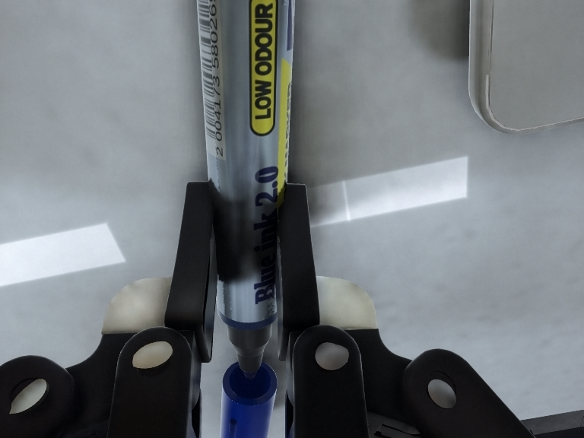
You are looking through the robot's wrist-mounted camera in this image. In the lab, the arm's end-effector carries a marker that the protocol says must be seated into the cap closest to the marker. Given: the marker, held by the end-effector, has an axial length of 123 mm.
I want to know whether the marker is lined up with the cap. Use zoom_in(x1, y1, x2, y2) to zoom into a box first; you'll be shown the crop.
zoom_in(190, 310, 310, 430)
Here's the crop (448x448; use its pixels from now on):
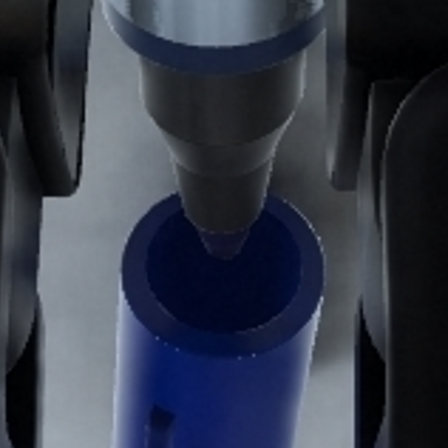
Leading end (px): (224, 254)
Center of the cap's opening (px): (224, 263)
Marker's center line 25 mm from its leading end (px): (222, 45)
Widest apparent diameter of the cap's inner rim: 157 px
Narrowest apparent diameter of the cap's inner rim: 134 px
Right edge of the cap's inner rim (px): (302, 271)
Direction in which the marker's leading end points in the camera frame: [-0.05, 0.85, 0.53]
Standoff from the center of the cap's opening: 1.0 mm
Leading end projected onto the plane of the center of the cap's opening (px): (223, 261)
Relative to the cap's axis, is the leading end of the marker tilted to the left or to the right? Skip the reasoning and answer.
Right
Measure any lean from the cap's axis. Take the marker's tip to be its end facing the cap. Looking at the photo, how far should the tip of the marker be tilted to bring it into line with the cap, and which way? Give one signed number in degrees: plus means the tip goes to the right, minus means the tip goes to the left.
-4.7°
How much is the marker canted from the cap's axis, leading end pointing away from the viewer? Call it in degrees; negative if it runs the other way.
0.2
